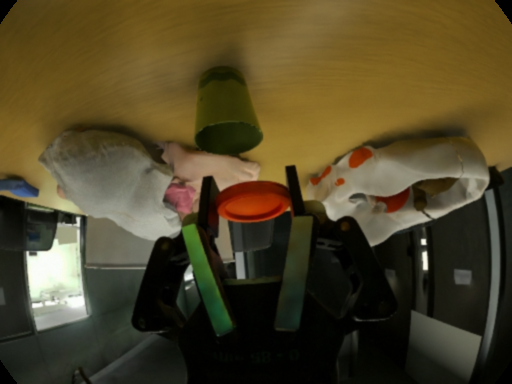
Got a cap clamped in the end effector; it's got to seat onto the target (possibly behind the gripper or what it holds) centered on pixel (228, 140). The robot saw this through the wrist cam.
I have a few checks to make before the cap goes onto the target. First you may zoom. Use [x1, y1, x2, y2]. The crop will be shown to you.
[150, 90, 320, 260]
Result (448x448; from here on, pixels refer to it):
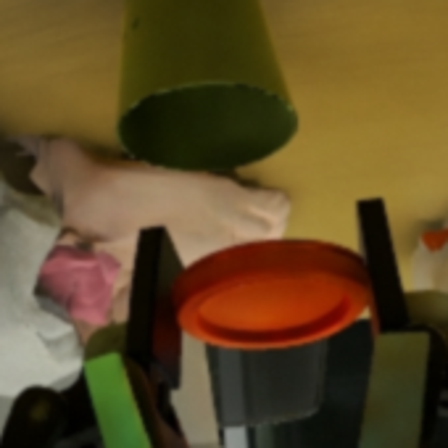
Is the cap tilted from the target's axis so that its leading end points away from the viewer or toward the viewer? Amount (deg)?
Away, 14°
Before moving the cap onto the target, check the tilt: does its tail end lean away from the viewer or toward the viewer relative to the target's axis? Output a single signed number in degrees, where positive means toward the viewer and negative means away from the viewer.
14
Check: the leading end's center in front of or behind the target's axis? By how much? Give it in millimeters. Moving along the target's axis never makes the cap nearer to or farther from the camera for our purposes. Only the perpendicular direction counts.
Behind, 20 mm
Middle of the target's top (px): (206, 133)
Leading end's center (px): (271, 289)
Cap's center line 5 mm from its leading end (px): (273, 307)
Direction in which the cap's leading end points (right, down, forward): [-0.10, -0.88, 0.46]
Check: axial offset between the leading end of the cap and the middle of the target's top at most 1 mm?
No
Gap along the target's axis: 35 mm
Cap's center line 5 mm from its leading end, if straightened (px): (273, 308)
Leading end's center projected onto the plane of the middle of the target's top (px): (261, 164)
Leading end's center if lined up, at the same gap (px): (213, 275)
